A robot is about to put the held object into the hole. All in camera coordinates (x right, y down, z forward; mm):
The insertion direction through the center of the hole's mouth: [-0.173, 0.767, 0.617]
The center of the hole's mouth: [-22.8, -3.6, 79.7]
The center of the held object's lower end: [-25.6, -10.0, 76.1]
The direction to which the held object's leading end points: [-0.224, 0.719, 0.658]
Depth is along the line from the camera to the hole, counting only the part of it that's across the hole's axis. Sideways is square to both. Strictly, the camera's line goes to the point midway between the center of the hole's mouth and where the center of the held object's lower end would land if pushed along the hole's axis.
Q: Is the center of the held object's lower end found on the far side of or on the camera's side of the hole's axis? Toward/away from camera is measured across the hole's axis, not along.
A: far side

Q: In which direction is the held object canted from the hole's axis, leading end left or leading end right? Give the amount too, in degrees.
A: left, 2.1 degrees

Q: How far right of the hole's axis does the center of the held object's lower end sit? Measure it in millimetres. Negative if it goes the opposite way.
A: -3.6

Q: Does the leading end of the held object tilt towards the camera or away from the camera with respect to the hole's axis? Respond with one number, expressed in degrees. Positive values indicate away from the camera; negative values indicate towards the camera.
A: +4.2
